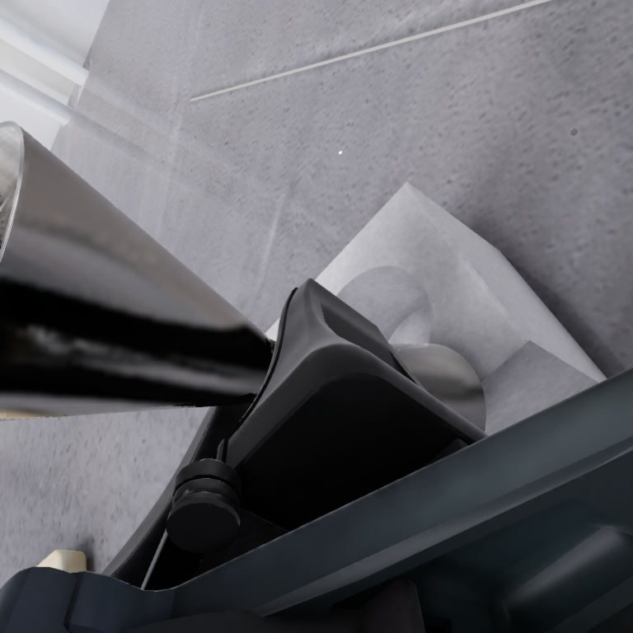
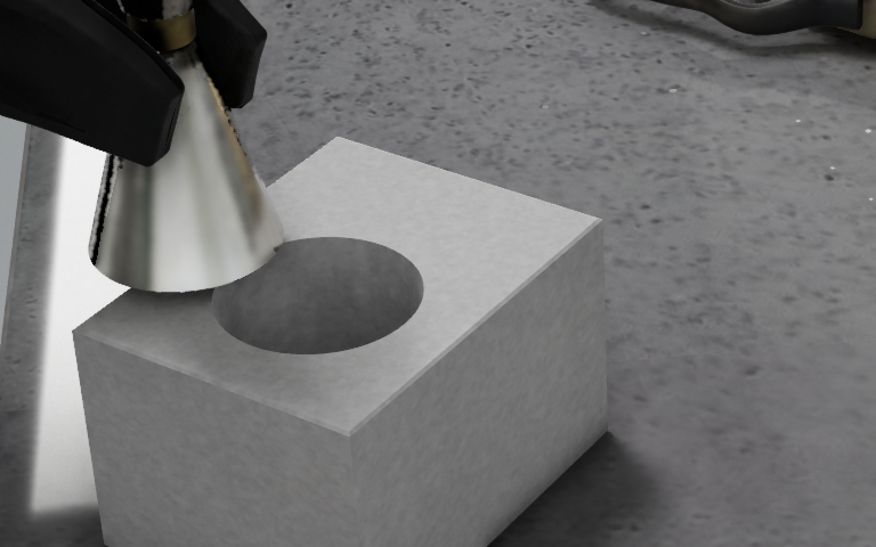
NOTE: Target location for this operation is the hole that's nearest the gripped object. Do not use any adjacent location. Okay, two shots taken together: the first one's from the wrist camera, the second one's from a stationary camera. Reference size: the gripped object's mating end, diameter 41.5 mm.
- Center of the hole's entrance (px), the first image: (369, 335)
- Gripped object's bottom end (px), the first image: (415, 422)
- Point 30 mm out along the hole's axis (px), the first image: (296, 301)
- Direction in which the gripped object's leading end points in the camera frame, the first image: [0.70, 0.30, 0.65]
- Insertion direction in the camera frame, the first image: [0.69, 0.32, 0.65]
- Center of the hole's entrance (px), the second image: (317, 293)
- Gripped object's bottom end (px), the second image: (186, 240)
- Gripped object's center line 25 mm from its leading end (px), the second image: (174, 137)
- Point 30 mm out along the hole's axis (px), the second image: (306, 169)
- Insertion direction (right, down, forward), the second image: [0.05, 0.84, 0.54]
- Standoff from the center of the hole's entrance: 2.6 mm
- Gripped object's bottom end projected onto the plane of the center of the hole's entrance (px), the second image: (187, 250)
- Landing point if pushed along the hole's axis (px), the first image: (421, 424)
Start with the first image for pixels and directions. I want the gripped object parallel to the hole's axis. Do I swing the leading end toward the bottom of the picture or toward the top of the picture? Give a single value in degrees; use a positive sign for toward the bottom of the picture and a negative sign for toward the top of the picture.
1.2
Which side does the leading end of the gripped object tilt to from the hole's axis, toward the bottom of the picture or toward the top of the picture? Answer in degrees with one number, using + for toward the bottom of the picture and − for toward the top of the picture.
-1.2
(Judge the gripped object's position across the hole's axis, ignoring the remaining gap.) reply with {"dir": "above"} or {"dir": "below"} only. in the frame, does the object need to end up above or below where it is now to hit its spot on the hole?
{"dir": "above"}
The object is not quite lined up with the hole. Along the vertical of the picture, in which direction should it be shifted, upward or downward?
Upward
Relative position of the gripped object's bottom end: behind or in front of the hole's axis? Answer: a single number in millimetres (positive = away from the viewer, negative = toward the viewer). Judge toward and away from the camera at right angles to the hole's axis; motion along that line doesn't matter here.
-29.7
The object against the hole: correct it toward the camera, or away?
away
